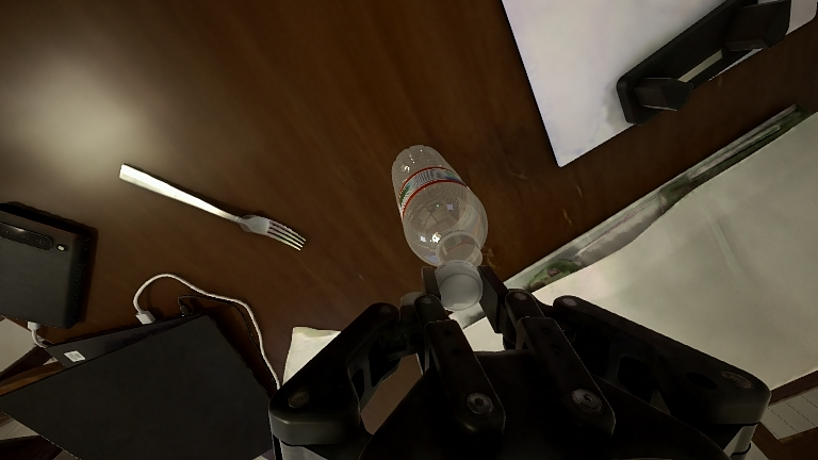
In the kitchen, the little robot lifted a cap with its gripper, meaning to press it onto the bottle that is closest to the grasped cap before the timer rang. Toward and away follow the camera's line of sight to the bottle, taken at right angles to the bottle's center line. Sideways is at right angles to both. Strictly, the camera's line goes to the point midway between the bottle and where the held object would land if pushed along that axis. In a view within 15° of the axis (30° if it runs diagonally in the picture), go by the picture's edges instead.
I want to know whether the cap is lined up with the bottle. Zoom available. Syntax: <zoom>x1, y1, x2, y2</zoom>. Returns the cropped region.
<zoom>390, 220, 500, 330</zoom>
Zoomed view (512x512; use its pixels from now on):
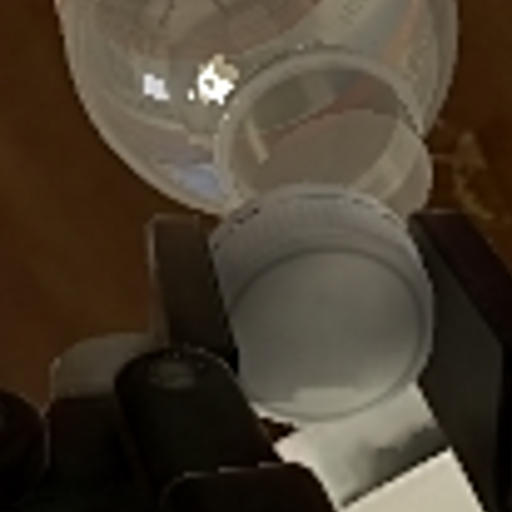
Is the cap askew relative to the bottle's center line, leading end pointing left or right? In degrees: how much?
Right, 2°
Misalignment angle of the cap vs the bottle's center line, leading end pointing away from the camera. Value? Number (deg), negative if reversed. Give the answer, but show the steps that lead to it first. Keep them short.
If it were straight, the cap would be seen about 42° from end-on
It's seen about 33° from end-on
Its rear end leans 42 - 33 = 9° towards the camera, so its leading end points away from the camera
Final answer: 9
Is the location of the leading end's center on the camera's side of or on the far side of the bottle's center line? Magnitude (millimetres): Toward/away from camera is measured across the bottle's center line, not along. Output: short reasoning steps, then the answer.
Leading end at [305, 283], bottle at [341, 190]
Gap along the axis ≈ 10.4 mm
Pushed straight on, it lands at [285, 234]
Its miss has a component of 17.6 px away from the camera
Scale that way ≈ 5.95 px/mm
Offset = 17.6 / 5.95 = 3.0 mm
Final answer: Far side, 3.0 mm
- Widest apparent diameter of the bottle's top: 189 px
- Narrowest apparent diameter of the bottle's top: 148 px
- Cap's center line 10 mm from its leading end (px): [320, 327]
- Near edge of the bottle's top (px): [310, 119]
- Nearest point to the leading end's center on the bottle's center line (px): [365, 237]
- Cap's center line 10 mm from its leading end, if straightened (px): [327, 335]
